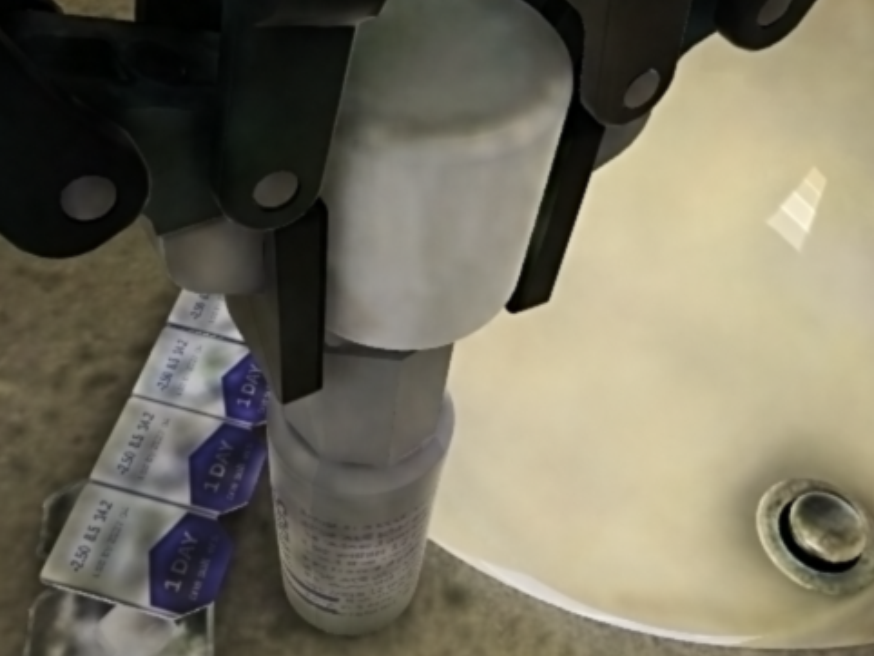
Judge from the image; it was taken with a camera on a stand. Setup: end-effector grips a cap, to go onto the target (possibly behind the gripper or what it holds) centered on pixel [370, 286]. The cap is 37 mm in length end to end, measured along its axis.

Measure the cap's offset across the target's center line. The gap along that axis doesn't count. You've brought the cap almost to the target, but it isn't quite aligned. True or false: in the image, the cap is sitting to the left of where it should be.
False

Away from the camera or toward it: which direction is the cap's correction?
Away from the camera.
